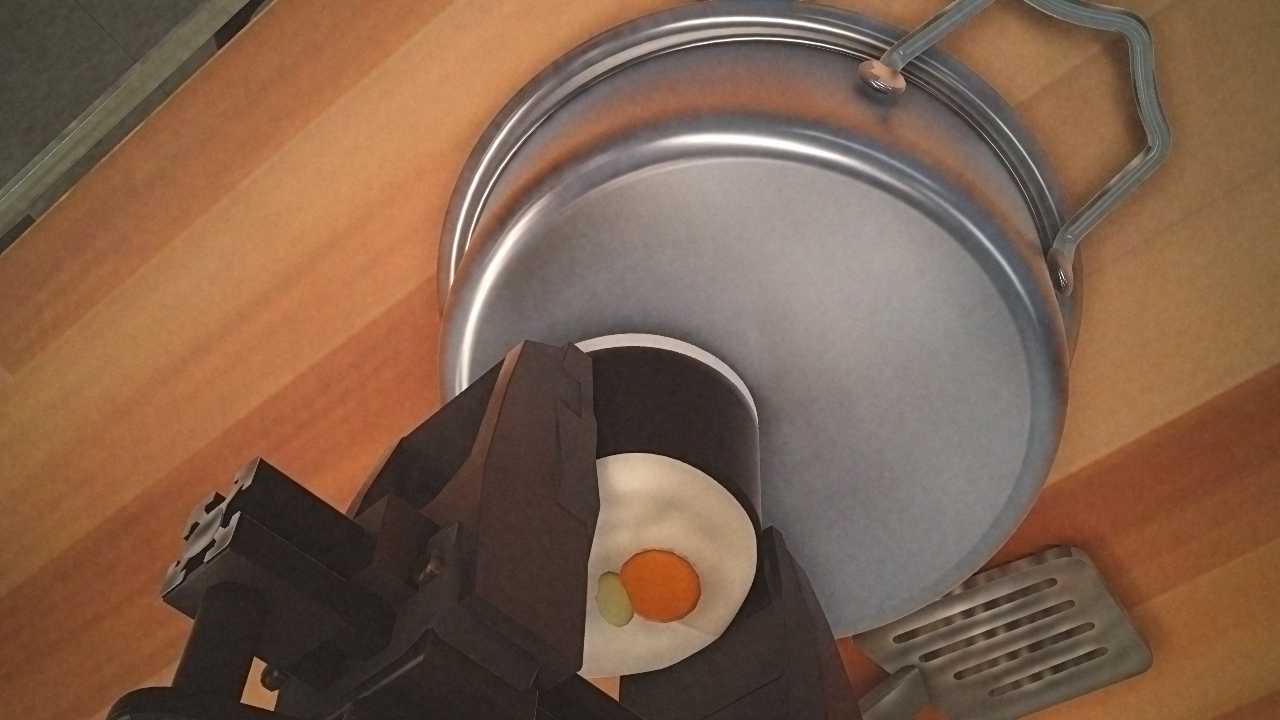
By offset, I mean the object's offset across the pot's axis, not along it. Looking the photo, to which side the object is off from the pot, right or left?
Left
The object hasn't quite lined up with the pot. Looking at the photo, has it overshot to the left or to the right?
It has overshot to the left.
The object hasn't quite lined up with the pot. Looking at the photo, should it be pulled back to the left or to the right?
It should be pulled back to the right.
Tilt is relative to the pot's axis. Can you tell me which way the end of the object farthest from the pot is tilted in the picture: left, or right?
Right
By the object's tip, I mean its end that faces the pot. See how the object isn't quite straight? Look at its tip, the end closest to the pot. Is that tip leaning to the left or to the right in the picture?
Left
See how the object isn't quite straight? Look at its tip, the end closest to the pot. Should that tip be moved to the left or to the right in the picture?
Right
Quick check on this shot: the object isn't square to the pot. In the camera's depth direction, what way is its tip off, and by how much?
Toward the camera, 10°
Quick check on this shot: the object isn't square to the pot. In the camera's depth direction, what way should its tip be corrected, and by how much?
Away from the camera, 10°
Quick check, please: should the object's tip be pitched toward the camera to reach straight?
No
